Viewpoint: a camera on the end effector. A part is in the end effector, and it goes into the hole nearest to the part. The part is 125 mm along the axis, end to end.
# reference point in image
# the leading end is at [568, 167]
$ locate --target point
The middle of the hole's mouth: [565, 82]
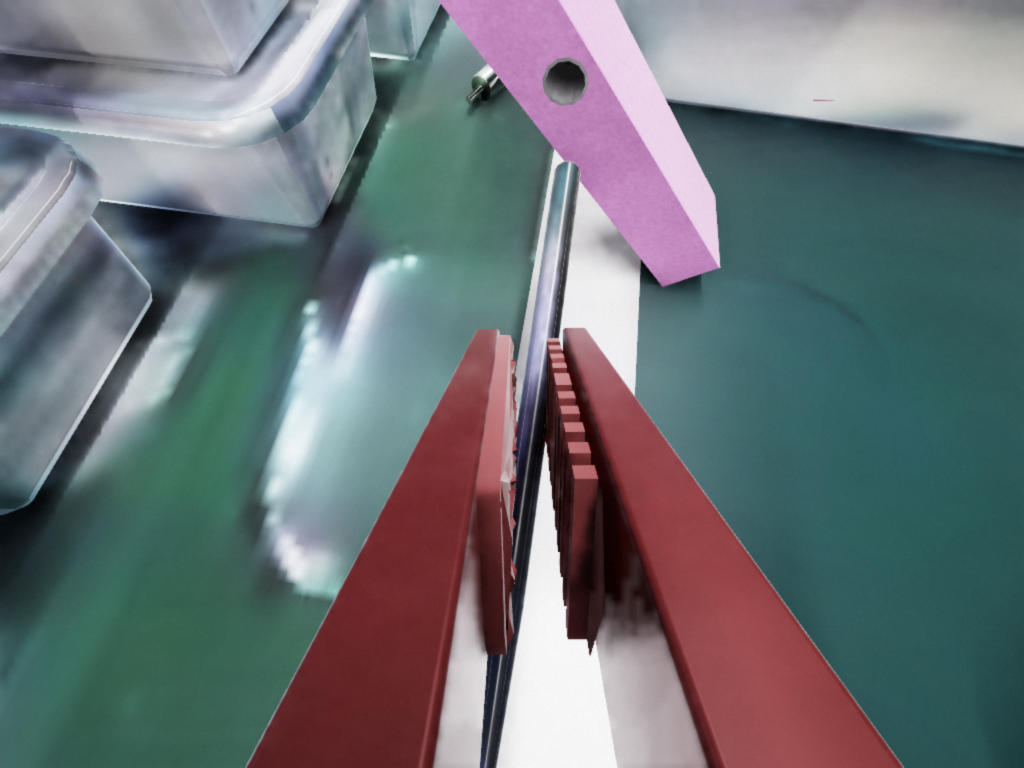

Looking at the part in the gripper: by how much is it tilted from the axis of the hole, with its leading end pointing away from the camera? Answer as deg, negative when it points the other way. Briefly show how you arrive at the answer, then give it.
If it were straight, the part would be seen about 38° from end-on
It's seen about 50° from end-on
Its tail end leans 50 - 38 = 12° further from the camera, so its leading end points nearer to the camera
Answer: -12
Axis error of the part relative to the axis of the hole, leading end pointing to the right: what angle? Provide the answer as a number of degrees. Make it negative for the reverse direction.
0
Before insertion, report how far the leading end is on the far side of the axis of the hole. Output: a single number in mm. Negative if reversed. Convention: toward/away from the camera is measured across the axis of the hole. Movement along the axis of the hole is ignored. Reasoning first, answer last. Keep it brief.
Leading end at [568, 167], hole at [565, 82]
Gap along the axis ≈ 23.4 mm
Pushed straight in, it lands at [577, 99]
Its miss has a component of 15.7 px further from the camera
Scale that way ≈ 4.42 px/mm
Offset = 15.7 / 4.42 = 3.6 mm
Answer: 3.6
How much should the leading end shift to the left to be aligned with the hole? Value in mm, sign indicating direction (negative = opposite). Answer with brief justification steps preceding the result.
Leading end at [568, 167], hole at [565, 82]
Gap along the axis ≈ 23.4 mm
Pushed straight in, it lands at [577, 99]
Its miss has a component of 14.0 px to the right
Scale that way ≈ 4.25 px/mm
Offset = 14.0 / 4.25 = 3.3 mm
Answer: 3.3
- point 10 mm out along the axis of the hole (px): [561, 110]
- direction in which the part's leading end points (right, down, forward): [0.15, -0.96, 0.22]
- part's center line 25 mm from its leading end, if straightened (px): [556, 256]
